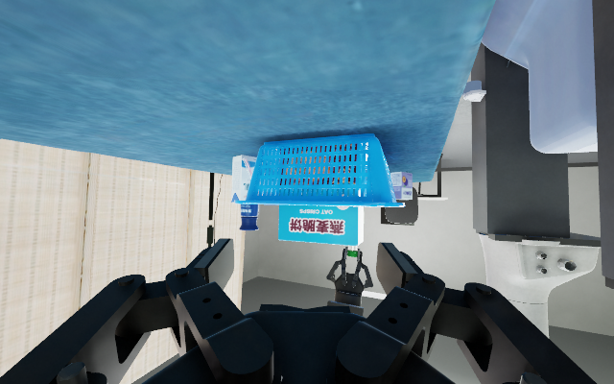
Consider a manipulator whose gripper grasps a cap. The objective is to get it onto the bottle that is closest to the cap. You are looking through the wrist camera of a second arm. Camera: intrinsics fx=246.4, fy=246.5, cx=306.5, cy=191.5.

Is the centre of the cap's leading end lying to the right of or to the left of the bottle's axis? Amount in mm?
Can't tell exactly from this view: somewhere between 2.0 mm left and 11.0 mm right. A closer look or another angle would help.
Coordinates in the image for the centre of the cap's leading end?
(352, 250)
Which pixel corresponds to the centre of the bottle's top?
(352, 250)
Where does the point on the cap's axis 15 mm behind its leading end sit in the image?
(352, 255)
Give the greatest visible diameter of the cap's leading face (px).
10 px
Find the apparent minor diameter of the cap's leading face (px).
1 px
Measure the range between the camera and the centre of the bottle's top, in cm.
76.2 cm
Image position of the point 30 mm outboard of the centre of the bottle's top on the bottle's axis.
(352, 260)
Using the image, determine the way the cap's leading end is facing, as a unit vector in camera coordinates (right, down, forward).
[0.11, -0.99, 0.11]
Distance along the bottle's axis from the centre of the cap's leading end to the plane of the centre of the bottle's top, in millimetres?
Unclear from this far: roughly 0 to 24 mm. A closer look would help.
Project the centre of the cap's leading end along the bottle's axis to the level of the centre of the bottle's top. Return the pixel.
(352, 249)
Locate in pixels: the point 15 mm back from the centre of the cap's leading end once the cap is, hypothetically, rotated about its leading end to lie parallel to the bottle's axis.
(352, 255)
